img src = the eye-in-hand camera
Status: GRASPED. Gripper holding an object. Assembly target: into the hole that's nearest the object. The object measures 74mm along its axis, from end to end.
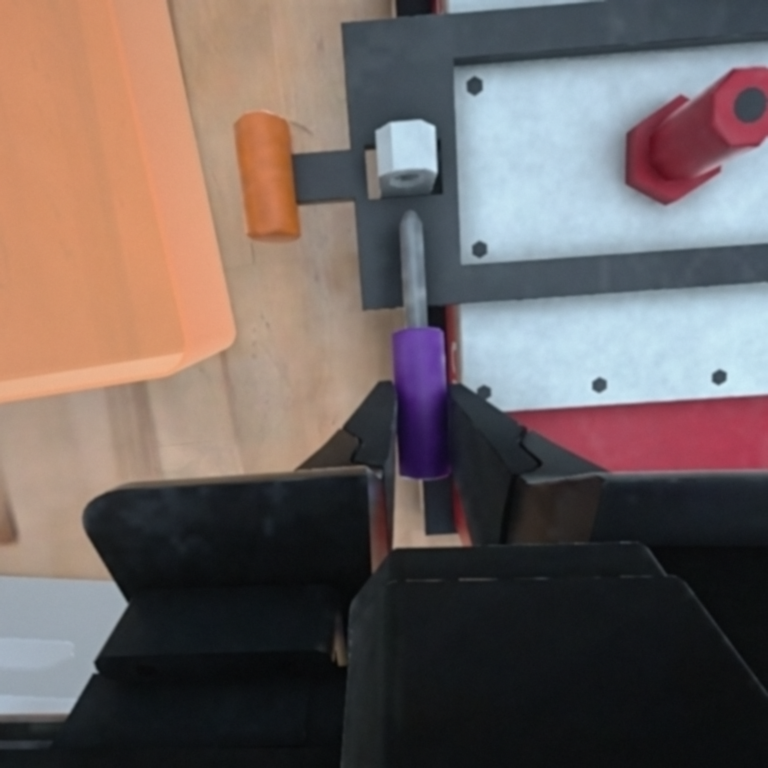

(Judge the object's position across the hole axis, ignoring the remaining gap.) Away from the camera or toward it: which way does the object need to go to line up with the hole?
away

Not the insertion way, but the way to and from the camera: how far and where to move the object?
2 mm farther from the camera

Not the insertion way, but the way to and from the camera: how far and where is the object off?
2 mm too close to the camera

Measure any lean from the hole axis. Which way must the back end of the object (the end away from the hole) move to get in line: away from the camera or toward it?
Away from the camera

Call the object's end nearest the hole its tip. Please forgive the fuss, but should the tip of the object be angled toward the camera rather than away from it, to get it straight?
Yes
